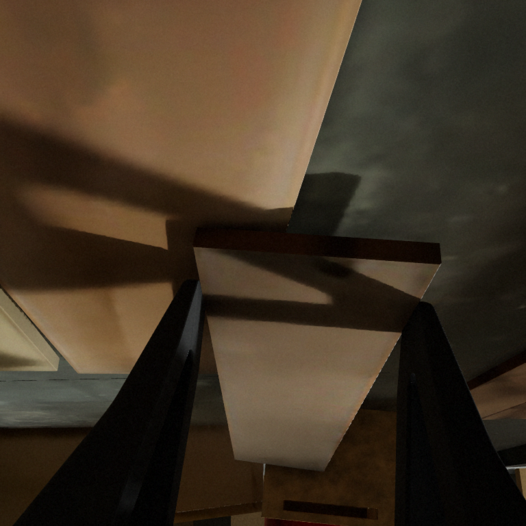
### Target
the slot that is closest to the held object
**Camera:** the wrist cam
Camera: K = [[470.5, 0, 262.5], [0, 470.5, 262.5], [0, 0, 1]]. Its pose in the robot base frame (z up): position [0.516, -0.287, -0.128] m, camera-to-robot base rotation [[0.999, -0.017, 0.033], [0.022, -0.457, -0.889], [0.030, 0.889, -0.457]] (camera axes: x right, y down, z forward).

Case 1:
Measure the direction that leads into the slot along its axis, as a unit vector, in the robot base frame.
[0.03, -1.00, 0.00]
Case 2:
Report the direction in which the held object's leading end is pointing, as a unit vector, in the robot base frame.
[0.02, -0.99, 0.10]
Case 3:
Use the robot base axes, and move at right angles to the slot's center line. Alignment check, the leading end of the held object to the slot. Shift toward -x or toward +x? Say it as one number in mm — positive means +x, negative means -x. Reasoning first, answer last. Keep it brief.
Move to the right ≈ 28.7 mm, along [1.00, 0.03, 0.03]
Move toward the bottom of the picture ≈ 25.4 mm, along [-0.03, 0.00, 1.00]
x: 28.7 × 1.0 + 25.4 × -0.03 = 27.9 mm
Final answer: 27.9
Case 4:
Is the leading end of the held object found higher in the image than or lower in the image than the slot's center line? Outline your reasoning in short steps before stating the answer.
Leading end at (279, 461), slot at (330, 509)
Gap along the axis ≈ 1.1 mm
Pushed straight in, it lands at (279, 461)
Its miss has a component of 48.2 px toward the top of the picture
Scale that way ≈ 1.9 px/mm
Offset = 48.2 / 1.9 = 25.4 mm
Final answer: higher
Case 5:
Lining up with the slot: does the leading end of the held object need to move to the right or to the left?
right
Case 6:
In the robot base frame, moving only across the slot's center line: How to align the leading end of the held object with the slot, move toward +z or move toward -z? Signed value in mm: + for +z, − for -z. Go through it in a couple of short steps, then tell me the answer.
Move to the right ≈ 28.7 mm, along [1.00, 0.03, 0.03]
Move toward the bottom of the picture ≈ 25.4 mm, along [-0.03, 0.00, 1.00]
z: 28.7 × 0.03 + 25.4 × 1.0 = 26.3 mm
Final answer: 26.3
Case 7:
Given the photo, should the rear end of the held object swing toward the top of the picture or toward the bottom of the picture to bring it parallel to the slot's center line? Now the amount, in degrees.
6° down
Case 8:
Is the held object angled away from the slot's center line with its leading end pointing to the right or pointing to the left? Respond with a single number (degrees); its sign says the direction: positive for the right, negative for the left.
-1
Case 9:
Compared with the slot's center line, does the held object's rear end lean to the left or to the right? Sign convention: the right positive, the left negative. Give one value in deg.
1
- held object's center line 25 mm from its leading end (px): (280, 452)
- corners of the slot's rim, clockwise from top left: (283, 499), (377, 508), (378, 520), (282, 510)
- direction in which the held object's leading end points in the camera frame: [0.00, 0.55, 0.84]
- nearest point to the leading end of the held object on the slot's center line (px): (330, 509)
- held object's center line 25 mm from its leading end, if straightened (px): (280, 457)
